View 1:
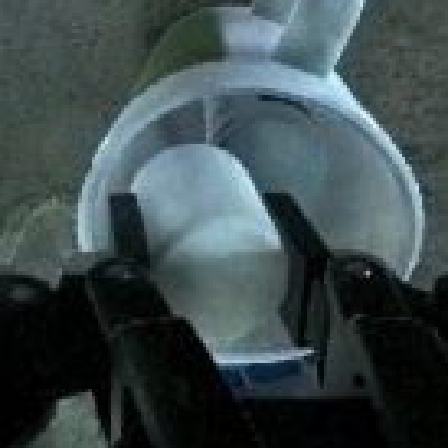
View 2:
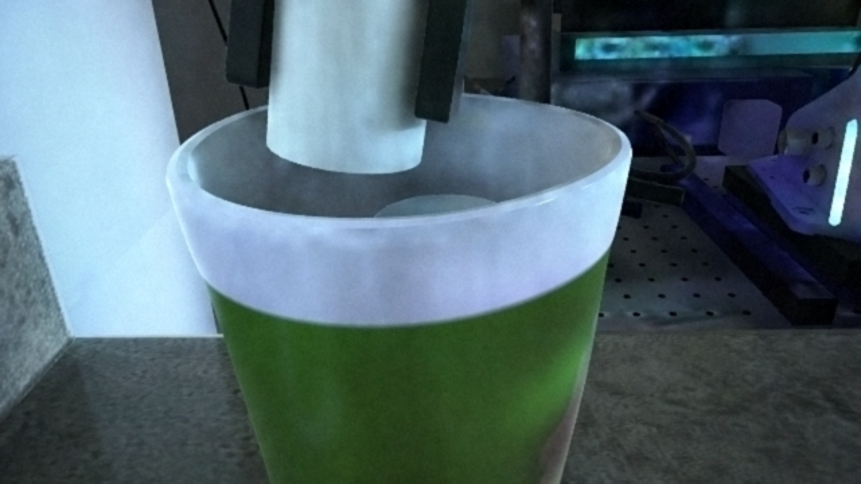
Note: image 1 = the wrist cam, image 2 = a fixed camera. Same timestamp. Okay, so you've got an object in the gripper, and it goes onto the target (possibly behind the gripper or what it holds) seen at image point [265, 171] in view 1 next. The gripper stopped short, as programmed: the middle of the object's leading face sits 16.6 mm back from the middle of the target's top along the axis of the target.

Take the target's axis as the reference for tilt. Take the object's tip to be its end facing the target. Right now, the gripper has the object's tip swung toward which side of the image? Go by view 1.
Left
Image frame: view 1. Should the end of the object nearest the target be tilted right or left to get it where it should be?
right
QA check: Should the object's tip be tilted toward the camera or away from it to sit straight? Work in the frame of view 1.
The tip should be tilted 2.3° toward the camera.
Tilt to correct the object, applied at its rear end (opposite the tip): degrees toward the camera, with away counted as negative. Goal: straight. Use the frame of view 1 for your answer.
-2.3°
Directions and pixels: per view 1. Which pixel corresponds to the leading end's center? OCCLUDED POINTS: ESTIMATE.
[189, 199]
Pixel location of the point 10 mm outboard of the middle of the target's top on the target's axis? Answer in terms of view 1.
[269, 188]
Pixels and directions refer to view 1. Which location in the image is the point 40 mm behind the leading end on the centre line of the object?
[217, 285]
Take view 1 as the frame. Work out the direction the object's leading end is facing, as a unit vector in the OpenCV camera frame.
[-0.02, -0.37, 0.93]
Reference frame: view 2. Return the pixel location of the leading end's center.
[345, 149]
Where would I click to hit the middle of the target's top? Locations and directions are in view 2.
[444, 218]
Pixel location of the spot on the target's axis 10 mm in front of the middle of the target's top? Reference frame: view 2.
[443, 178]
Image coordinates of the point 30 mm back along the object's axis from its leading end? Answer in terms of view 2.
[358, 10]
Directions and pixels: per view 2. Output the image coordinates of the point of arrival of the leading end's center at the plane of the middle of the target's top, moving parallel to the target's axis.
[350, 217]
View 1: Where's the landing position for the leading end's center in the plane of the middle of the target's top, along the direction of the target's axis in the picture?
[190, 170]
